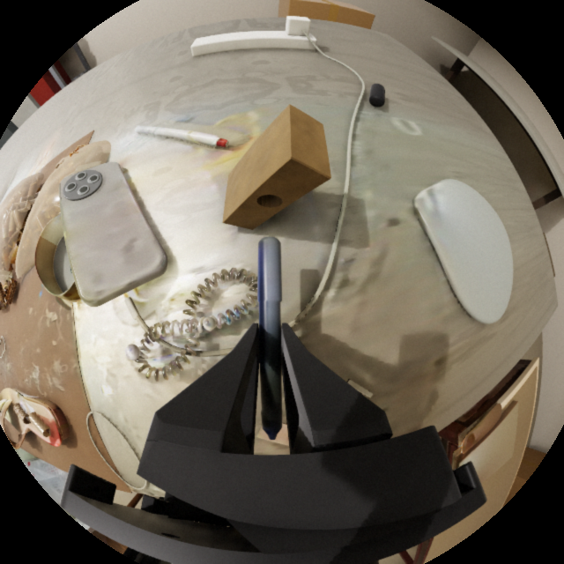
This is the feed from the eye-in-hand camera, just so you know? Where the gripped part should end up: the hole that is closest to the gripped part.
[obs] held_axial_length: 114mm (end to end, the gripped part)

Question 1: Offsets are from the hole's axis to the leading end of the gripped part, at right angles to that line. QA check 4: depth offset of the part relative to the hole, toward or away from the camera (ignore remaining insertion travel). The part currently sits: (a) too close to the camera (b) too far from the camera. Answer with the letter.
b
